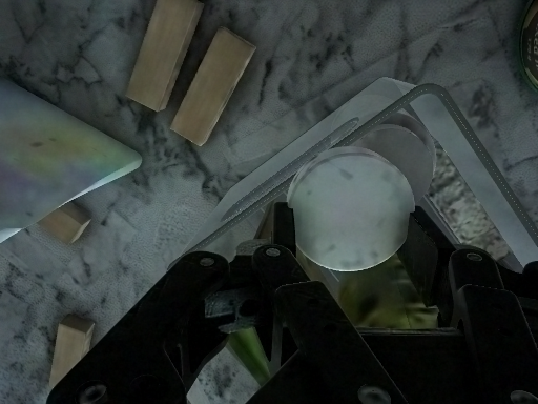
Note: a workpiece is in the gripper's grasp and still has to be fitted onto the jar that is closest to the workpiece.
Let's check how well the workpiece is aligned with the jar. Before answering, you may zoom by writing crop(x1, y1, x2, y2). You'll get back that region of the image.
crop(210, 60, 510, 360)
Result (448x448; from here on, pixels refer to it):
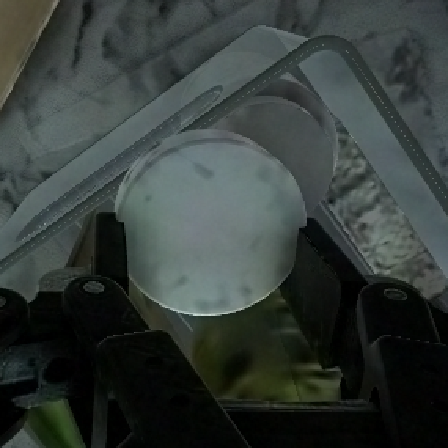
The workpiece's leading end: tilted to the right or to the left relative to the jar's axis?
left
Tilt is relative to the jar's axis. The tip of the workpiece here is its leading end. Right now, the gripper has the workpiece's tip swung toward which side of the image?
Left
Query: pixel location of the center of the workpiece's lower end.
(202, 215)
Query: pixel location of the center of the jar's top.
(265, 168)
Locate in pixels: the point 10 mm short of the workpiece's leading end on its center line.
(208, 227)
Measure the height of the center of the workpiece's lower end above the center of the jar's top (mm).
34.5
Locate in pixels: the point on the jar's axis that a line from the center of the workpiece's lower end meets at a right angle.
(283, 205)
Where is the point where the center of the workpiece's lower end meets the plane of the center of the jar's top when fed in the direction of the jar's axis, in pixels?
(197, 177)
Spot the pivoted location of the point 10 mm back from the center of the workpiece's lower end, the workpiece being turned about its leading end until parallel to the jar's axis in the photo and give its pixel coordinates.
(203, 229)
